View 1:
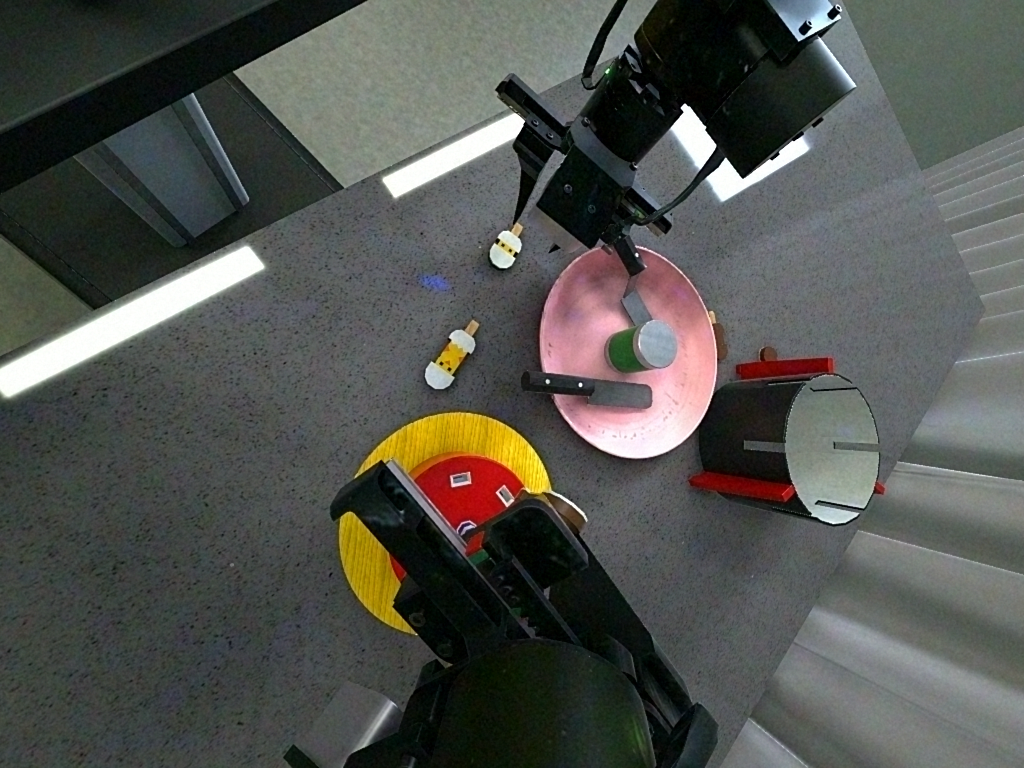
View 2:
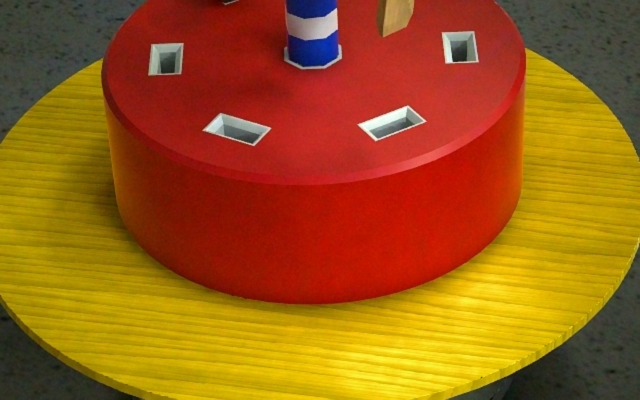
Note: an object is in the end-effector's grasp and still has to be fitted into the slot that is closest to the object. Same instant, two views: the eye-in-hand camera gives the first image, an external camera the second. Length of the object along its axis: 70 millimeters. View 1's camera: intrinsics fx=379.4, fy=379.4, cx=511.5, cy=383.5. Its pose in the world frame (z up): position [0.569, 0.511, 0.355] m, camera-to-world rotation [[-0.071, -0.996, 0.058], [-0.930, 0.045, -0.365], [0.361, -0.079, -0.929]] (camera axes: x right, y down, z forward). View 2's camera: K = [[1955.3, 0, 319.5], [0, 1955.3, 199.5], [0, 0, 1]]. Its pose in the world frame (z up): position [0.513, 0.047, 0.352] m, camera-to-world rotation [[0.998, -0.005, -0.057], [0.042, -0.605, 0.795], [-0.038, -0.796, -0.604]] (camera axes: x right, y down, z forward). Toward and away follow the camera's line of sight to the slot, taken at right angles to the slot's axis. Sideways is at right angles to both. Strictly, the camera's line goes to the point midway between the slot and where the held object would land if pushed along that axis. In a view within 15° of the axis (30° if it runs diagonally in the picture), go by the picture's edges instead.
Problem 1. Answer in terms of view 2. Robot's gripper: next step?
Swing the object's tail end 6° left and 3° away from the camera, pivoting on its leading end. Roll it 10° clockwise, as seen from its tail end. Shift the object 1 mm left. Then slide it straight in.
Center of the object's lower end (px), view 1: (517, 502)
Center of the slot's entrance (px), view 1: (505, 496)
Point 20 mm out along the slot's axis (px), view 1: (515, 501)
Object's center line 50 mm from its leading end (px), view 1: (555, 510)
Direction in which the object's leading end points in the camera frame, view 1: [-0.39, 0.19, 0.90]
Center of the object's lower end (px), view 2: (392, 31)
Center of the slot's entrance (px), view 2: (392, 123)
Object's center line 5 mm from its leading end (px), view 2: (394, 13)
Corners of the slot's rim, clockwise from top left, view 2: (363, 125), (406, 109), (420, 120), (377, 137)
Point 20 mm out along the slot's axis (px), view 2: (390, 50)
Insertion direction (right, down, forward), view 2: [0.04, 0.80, 0.60]
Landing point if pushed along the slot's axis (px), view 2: (394, 122)
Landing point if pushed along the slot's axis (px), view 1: (505, 495)
